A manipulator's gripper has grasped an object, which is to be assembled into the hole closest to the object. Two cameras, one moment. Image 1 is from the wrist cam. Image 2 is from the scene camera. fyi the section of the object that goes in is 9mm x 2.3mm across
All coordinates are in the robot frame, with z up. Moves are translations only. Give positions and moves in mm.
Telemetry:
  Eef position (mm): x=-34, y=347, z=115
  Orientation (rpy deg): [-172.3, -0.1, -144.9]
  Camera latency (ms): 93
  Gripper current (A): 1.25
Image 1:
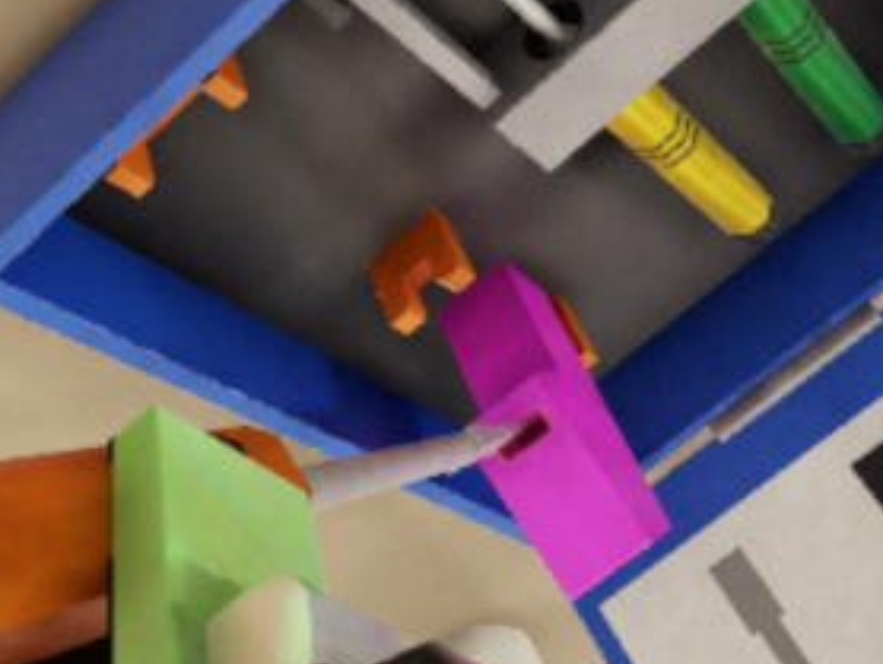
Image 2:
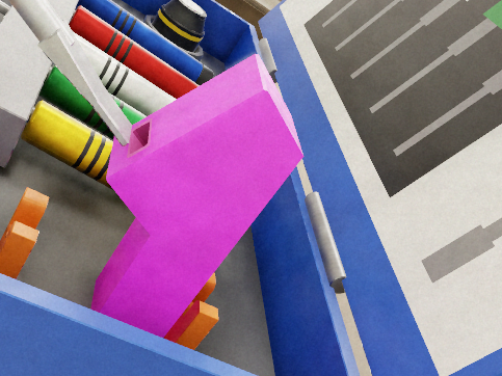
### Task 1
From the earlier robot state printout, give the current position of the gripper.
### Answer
x=-34, y=347, z=115
